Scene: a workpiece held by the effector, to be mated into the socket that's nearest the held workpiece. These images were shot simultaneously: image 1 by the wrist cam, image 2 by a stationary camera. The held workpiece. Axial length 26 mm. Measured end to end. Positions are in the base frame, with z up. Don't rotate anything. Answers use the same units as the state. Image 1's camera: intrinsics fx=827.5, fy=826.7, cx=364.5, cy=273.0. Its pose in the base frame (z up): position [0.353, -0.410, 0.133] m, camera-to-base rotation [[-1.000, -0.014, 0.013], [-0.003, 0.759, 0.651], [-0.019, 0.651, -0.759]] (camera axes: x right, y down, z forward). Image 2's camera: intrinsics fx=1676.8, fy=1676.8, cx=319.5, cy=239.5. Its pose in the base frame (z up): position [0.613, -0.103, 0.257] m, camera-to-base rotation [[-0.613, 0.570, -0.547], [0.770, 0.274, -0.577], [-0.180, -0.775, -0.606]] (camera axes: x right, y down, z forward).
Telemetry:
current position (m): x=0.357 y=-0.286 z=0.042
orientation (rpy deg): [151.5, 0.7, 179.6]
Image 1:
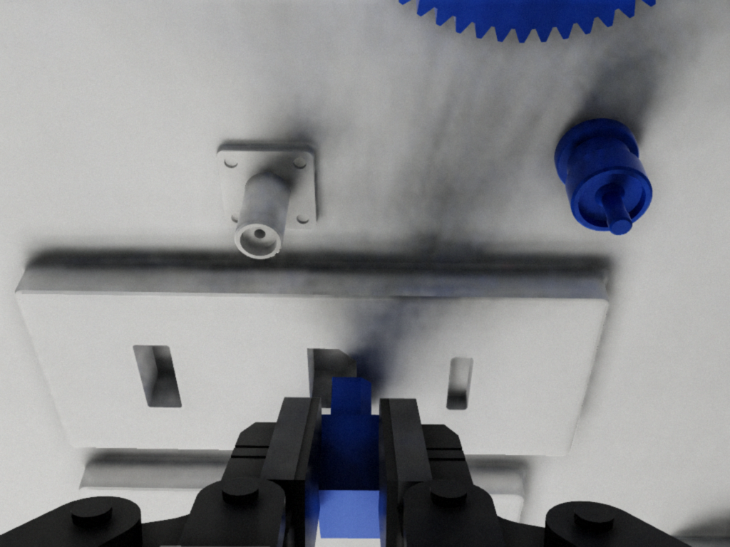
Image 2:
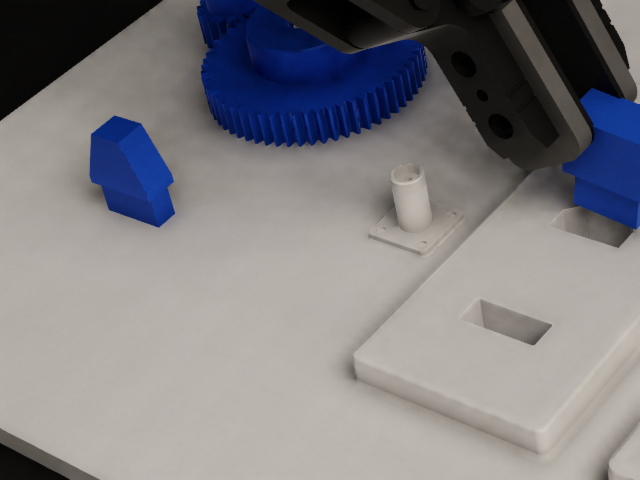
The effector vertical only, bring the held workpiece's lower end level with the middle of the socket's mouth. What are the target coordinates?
x=0.357 y=-0.286 z=0.039

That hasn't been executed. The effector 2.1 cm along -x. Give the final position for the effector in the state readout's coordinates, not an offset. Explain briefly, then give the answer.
Now at x=0.357 y=-0.286 z=0.042
Move by x=-0.021 y=0.000 z=0.000
x: 0.357 - 0.021 = 0.336
y: -0.286 + 0.000 = -0.286
z: 0.042 + 0.000 = 0.042
Answer: x=0.336 y=-0.286 z=0.042
